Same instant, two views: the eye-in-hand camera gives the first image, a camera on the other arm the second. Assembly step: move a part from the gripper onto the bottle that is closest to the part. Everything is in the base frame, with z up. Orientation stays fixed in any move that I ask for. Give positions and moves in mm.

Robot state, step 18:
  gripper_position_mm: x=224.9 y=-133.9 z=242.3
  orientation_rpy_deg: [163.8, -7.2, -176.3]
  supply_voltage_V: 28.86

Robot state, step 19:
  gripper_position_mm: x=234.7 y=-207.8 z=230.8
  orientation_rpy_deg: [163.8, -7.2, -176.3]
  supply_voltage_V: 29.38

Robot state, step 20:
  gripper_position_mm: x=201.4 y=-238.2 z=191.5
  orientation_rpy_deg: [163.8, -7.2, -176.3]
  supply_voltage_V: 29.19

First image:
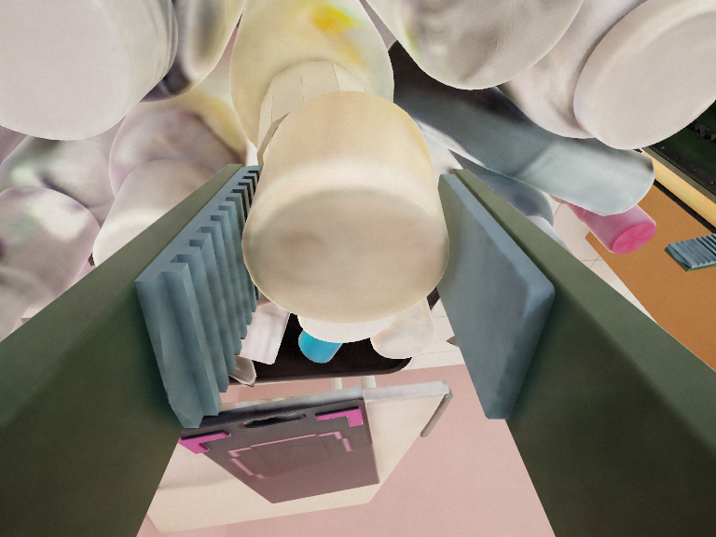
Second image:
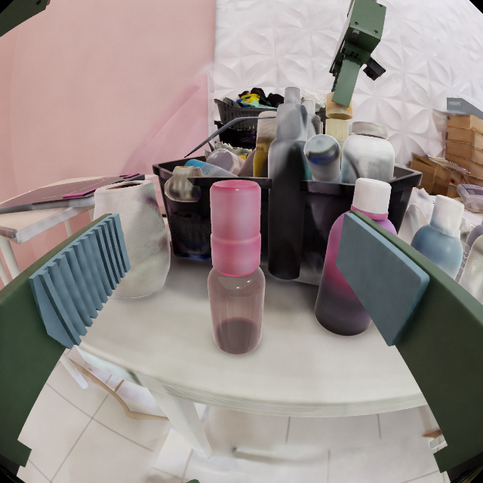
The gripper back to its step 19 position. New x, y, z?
x=234.7 y=-207.8 z=230.8

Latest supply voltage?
29.19 V

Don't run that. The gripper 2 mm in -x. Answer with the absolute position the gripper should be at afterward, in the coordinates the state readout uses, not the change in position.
x=199.4 y=-238.2 z=191.5

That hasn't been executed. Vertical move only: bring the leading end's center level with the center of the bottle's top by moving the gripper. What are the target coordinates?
x=201.4 y=-238.2 z=186.1
